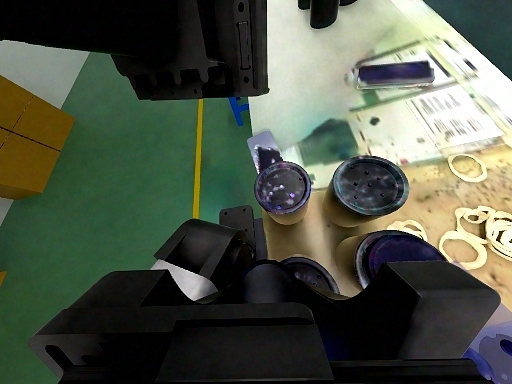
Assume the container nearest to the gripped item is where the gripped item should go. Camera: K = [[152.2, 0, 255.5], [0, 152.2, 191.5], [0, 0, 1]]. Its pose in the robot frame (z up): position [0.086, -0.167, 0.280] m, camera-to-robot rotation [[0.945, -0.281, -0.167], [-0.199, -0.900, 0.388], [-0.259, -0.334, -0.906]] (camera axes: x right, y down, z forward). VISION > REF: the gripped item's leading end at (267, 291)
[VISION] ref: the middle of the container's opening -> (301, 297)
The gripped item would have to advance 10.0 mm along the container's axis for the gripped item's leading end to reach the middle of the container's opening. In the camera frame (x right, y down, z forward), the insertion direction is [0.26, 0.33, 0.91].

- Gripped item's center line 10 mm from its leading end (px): (268, 294)
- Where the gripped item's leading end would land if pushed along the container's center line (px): (269, 289)

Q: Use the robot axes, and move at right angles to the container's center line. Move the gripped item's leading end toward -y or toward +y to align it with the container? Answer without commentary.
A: -y

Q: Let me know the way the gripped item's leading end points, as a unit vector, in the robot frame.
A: [-0.22, 0.02, -0.97]

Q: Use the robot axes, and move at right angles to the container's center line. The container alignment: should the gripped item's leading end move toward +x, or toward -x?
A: +x

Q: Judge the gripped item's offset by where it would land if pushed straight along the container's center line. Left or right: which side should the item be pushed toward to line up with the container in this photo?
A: right

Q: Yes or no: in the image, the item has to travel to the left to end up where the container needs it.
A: No

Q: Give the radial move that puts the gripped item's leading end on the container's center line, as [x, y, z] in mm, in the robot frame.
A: [29.2, -11.2, 0.0]

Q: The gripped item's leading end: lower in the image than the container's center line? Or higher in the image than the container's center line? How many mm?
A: 5.0 mm higher

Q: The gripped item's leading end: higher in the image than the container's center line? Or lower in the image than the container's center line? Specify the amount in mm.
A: 5.0 mm higher

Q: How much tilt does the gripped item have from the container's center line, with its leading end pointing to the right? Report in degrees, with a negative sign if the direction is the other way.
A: -13

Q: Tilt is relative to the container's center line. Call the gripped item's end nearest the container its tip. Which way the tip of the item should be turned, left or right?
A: It should be turned to the right.
